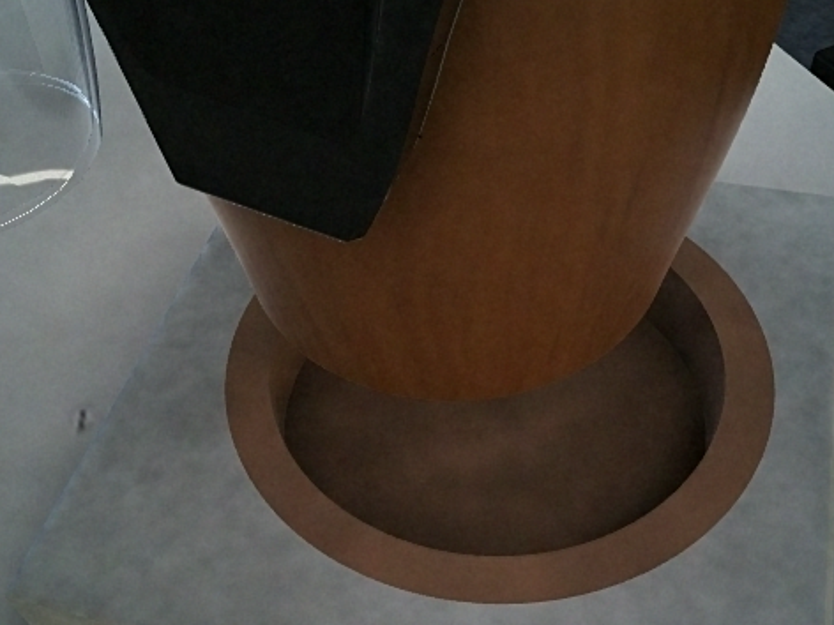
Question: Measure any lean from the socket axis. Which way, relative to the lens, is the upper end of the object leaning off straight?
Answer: Toward the lens

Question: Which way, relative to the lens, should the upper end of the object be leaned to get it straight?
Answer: Away from the lens

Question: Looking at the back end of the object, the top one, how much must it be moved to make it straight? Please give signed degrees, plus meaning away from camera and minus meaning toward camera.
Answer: +2°

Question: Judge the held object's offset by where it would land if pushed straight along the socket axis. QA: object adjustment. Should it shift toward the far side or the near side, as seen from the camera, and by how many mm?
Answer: Near side, 12 mm

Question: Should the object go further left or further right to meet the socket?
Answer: right

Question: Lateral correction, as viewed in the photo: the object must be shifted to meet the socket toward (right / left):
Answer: Right

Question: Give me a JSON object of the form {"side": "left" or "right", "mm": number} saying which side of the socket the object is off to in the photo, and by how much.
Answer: {"side": "left", "mm": 6}
